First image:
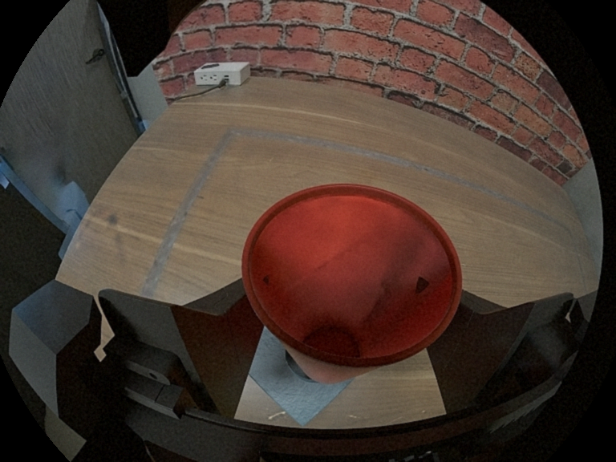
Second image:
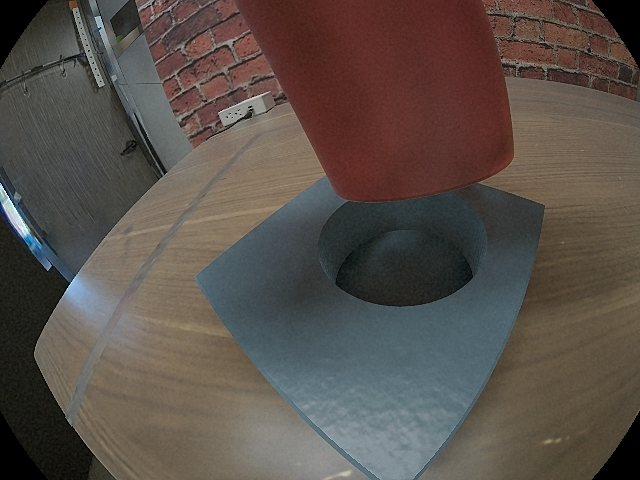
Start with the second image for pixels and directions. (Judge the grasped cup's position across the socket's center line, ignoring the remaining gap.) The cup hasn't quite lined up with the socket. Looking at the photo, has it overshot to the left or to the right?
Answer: It has overshot to the right.
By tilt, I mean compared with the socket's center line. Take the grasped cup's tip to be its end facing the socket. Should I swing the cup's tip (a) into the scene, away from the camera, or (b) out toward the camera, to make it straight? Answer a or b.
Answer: a
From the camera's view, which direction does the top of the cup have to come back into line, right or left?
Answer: Right
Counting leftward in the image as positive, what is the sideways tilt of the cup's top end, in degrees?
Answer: 10°
